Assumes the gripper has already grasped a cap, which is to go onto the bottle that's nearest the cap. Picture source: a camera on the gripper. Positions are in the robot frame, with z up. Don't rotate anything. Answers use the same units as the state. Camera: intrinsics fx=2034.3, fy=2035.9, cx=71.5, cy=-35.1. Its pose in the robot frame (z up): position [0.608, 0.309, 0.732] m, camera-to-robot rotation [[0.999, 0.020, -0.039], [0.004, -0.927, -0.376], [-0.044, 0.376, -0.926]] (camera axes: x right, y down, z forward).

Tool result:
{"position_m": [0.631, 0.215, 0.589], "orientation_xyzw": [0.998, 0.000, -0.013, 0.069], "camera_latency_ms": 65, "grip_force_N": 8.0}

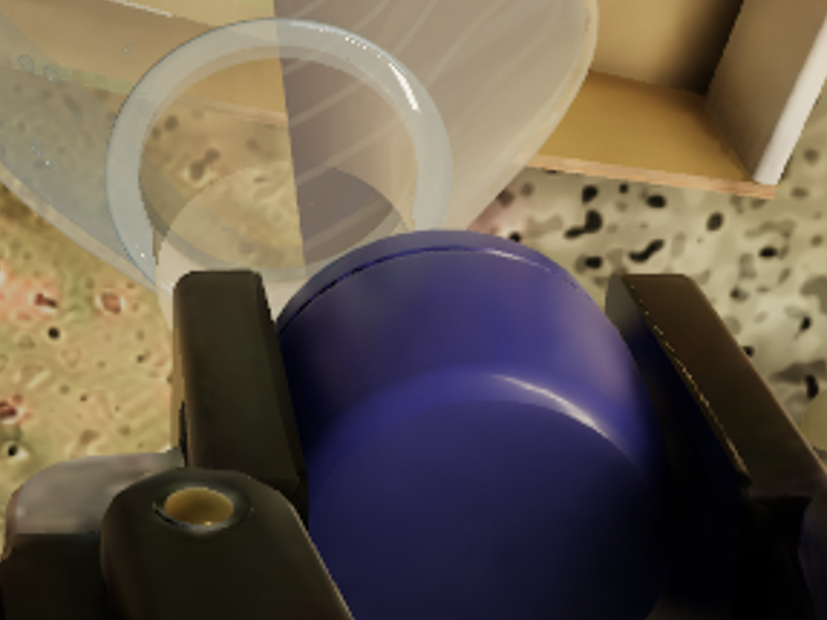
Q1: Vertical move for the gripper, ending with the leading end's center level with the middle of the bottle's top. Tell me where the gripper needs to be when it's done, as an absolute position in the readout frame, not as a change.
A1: [0.631, 0.215, 0.574]
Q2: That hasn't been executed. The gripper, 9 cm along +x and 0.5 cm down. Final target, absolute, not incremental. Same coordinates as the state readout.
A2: [0.721, 0.215, 0.584]
